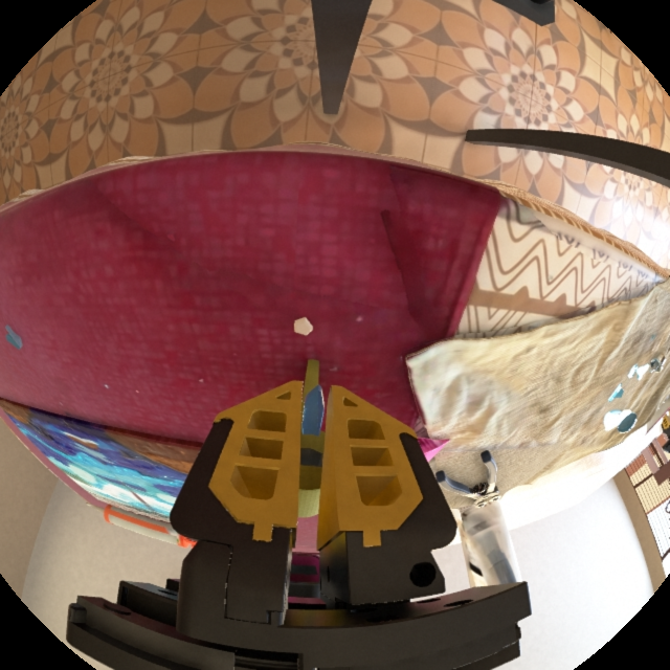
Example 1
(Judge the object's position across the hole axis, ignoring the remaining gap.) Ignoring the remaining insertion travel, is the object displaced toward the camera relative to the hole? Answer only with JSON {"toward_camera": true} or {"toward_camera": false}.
{"toward_camera": false}
